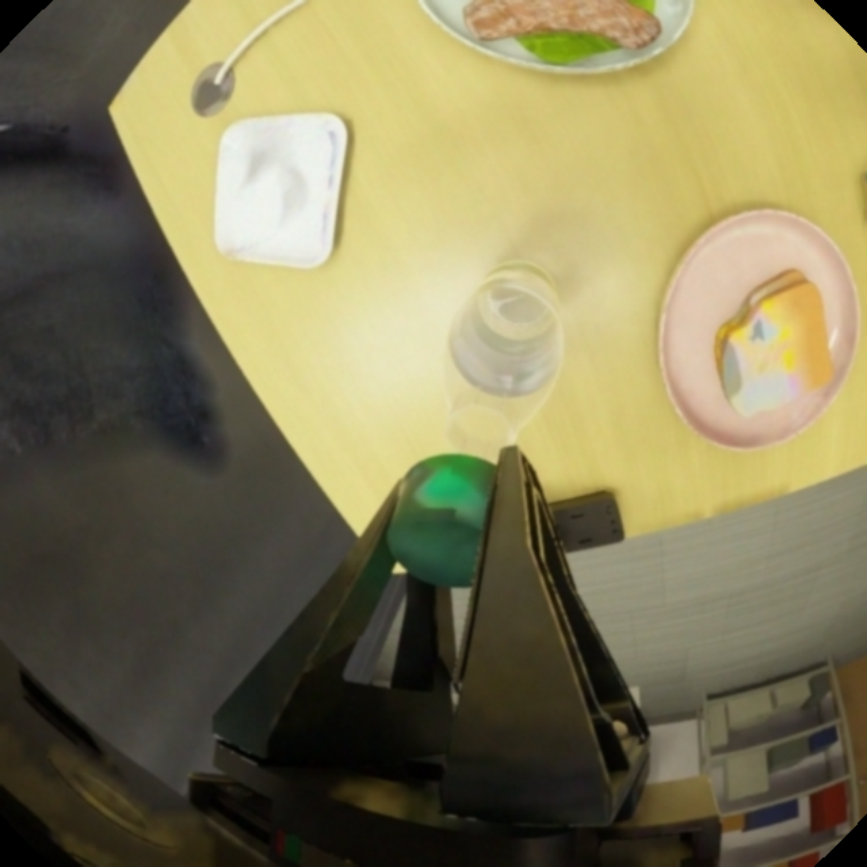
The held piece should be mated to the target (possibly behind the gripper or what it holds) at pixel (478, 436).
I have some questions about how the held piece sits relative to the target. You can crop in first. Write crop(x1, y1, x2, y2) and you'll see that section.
crop(340, 350, 610, 620)
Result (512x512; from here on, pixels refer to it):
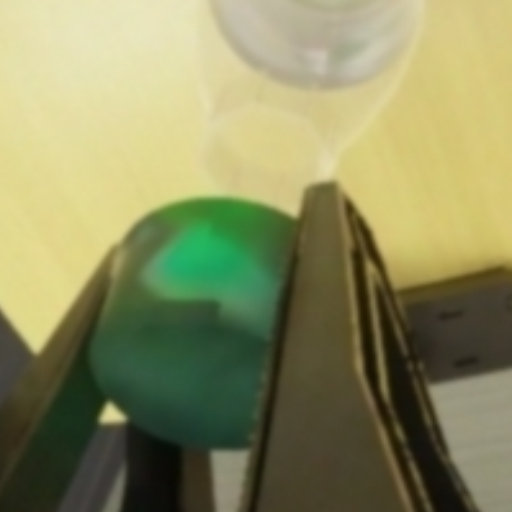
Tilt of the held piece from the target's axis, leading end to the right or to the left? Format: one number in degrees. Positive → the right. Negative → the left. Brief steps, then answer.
Leading end at [227, 285]
10 mm back along its center line: [217, 340]
If it were straight, that would be at [211, 336]
The difference has a component of 6.9 px to the right
At about 7.78 px/mm, that's 6.9 / 7.78 = 0.9 mm
Its rear end leans asin(0.9 / 10) = 5° that way, so its leading end points to the left
Answer: -5
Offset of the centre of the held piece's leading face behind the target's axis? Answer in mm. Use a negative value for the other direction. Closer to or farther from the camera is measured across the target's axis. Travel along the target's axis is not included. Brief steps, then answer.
Leading end at [227, 285], target at [263, 164]
Gap along the axis ≈ 34.6 mm
Pushed straight on, it lands at [268, 154]
Its miss has a component of 11.5 px toward the viewer
Scale that way ≈ 4.74 px/mm
Offset = 11.5 / 4.74 = 2.4 mm
Answer: -2.4
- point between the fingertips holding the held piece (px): [228, 246]
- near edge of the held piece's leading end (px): [255, 200]
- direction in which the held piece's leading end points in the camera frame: [0.18, -0.60, 0.78]
